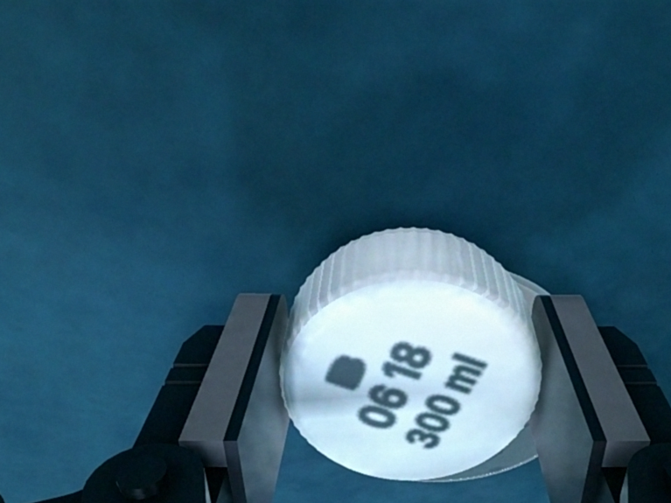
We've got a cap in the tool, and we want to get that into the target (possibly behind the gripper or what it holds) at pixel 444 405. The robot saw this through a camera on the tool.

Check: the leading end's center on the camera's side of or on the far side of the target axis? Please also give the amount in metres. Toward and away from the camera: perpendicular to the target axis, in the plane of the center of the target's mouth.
0.0299 m to the camera's side
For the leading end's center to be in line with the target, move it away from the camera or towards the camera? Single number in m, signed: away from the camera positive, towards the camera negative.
0.0299
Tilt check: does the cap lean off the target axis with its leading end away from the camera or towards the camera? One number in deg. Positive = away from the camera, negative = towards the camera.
12
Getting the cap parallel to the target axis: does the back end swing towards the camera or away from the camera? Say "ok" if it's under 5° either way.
Away
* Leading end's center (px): (409, 329)
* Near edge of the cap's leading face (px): (402, 226)
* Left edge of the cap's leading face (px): (297, 335)
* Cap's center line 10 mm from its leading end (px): (410, 363)
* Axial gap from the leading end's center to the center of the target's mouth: 0.0062 m
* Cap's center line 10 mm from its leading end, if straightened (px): (410, 373)
